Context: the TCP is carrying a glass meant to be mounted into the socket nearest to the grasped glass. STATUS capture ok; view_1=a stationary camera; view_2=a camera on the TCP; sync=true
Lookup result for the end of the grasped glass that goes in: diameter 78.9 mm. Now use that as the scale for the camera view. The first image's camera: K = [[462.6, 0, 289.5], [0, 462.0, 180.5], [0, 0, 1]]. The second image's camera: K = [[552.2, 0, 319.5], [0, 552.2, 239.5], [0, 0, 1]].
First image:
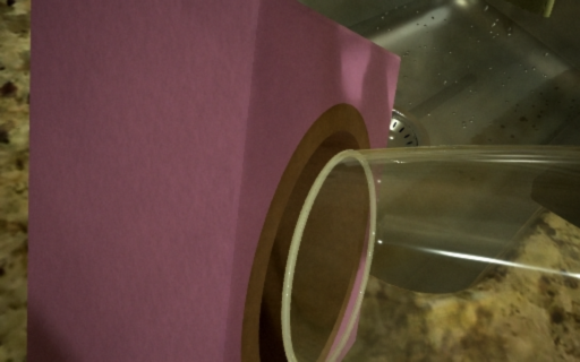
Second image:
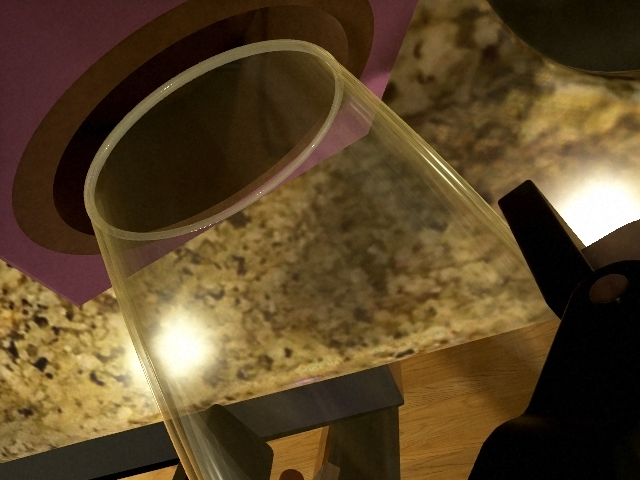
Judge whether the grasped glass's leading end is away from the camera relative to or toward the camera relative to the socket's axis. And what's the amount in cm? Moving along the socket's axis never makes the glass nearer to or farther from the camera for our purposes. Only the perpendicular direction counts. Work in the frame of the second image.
Toward, 0.05 cm

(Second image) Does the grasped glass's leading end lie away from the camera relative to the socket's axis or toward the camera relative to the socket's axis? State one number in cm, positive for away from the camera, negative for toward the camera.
-0.05

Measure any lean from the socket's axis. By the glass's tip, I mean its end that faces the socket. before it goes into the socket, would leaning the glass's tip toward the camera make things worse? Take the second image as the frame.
no
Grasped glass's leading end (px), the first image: x=335, y=261
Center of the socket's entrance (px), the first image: x=323, y=259
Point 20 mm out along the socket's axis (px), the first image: x=386, y=276
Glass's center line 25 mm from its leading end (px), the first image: x=417, y=280
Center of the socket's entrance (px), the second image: x=215, y=138
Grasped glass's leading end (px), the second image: x=223, y=150
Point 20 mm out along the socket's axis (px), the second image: x=261, y=202
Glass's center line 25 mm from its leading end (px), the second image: x=277, y=232
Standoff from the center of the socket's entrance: 0.39 cm
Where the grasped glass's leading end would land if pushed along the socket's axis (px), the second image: x=214, y=138
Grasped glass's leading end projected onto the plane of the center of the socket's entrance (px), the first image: x=323, y=258

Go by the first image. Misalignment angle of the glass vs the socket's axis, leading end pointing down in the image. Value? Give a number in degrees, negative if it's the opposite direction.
2

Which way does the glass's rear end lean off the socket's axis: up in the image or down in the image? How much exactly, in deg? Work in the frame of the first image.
Up, 2 degrees

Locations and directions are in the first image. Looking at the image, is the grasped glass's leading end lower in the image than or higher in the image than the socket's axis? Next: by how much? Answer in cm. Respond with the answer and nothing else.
Higher, 0.02 cm

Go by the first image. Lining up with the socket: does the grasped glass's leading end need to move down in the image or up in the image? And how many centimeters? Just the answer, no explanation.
Down, 0.02 cm
